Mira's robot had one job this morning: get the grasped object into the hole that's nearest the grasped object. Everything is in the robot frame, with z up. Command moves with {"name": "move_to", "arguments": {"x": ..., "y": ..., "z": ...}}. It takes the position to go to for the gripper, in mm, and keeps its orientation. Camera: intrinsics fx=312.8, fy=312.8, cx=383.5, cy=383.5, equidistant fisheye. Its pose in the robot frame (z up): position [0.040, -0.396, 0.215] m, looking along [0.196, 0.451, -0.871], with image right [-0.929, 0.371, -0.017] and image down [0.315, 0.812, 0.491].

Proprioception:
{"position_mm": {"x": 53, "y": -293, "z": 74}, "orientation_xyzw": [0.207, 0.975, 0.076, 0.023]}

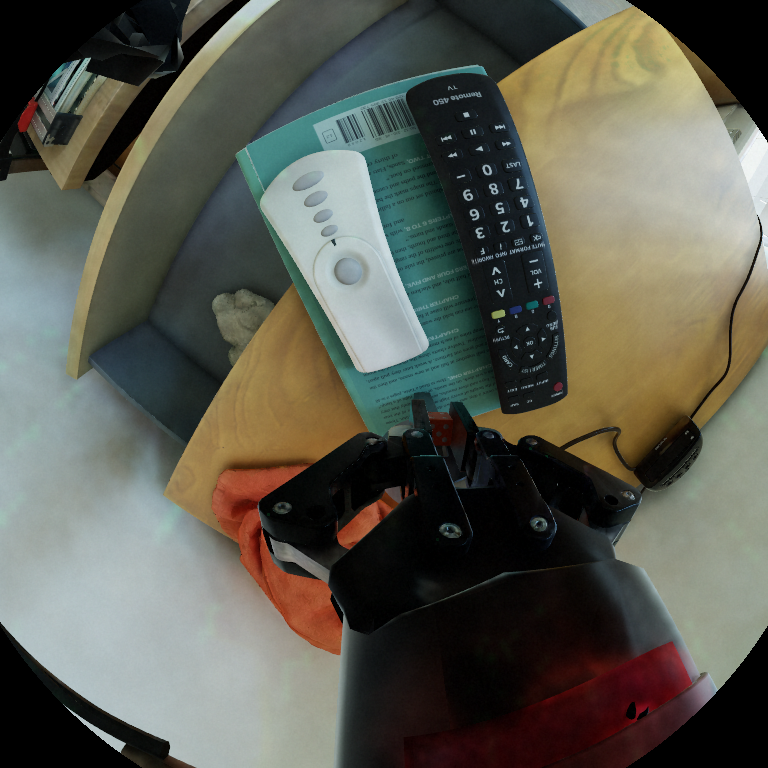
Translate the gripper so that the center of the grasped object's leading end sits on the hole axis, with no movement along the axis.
{"name": "move_to", "arguments": {"x": 55, "y": -294, "z": 75}}
